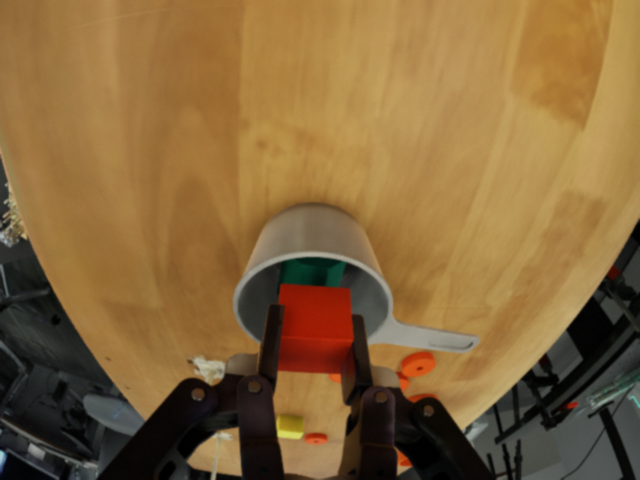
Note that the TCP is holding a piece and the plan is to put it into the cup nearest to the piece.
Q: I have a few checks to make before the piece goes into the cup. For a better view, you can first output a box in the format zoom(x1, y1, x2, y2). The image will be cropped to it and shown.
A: zoom(180, 90, 500, 410)
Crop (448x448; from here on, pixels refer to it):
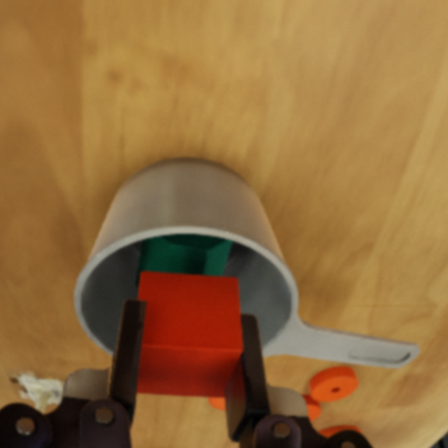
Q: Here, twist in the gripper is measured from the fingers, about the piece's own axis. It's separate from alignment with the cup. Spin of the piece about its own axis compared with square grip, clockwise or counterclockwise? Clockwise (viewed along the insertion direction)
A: Counterclockwise
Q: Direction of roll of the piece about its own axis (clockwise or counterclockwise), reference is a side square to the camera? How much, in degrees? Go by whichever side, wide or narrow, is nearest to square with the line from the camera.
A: Clockwise, 4°
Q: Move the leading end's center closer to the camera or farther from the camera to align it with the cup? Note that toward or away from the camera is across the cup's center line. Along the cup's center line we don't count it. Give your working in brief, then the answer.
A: Leading end at [186, 300], cup at [186, 316]
Gap along the axis ≈ 1.1 mm
Pushed straight in, it lands at [186, 298]
Its miss has a component of 17.7 px closer to the camera
Scale that way ≈ 1.75 px/mm
Offset = 17.7 / 1.75 = 10.1 mm
Answer: Farther
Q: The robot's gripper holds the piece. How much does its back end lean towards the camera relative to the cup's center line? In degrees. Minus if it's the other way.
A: 1
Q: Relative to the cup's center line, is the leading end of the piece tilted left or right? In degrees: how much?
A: 0°
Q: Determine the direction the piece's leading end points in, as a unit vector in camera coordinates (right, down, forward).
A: [-0.01, -0.57, 0.82]
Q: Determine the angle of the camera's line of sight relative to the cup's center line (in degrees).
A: 50°
